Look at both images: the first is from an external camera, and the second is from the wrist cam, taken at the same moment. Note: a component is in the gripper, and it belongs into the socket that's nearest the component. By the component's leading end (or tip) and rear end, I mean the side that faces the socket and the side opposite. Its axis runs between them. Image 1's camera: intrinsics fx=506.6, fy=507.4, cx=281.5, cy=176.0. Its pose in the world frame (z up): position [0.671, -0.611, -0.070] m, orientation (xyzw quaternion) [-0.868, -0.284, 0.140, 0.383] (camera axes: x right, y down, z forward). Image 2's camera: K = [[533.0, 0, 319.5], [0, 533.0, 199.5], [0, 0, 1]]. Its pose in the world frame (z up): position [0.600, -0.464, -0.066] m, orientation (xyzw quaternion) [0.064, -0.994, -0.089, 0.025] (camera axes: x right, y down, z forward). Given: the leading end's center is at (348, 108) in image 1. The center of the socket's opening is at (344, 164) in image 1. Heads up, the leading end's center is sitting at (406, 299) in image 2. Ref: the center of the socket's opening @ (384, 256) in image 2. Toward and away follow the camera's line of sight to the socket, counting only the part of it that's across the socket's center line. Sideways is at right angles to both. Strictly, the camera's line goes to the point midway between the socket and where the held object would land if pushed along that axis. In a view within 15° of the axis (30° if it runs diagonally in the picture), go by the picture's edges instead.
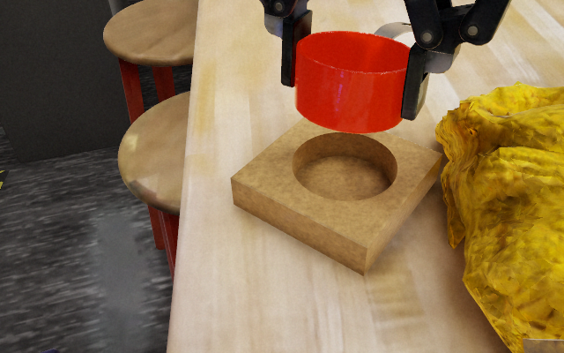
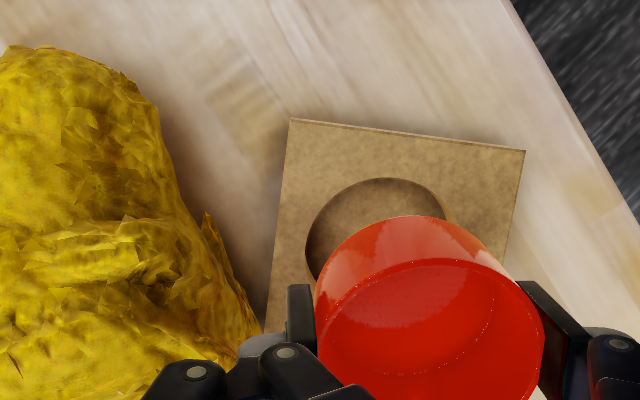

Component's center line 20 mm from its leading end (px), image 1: (353, 74)
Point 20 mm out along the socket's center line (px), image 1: (346, 137)
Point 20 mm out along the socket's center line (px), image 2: (393, 272)
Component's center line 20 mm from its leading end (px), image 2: (418, 335)
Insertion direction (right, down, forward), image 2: [-0.04, -0.18, 0.98]
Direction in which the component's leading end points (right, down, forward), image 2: [-0.03, -0.35, 0.94]
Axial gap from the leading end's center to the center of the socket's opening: 36.5 mm
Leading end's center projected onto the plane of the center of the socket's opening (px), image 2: (387, 265)
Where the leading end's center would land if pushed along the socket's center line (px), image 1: (344, 159)
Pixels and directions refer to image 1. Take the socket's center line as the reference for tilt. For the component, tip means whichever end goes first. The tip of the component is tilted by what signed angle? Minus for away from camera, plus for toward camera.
+8.9°
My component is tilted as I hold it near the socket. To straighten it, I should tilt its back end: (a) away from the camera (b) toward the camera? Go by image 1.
b
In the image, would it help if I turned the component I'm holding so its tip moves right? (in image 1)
Yes
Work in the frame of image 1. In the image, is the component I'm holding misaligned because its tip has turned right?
No
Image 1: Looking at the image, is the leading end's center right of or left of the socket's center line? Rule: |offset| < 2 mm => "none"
none
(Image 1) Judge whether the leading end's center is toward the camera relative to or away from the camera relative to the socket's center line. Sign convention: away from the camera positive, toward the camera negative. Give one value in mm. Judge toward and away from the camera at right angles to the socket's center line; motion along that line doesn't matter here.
4.0
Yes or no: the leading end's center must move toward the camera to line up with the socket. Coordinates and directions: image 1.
Yes
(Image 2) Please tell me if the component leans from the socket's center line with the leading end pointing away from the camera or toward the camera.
Toward
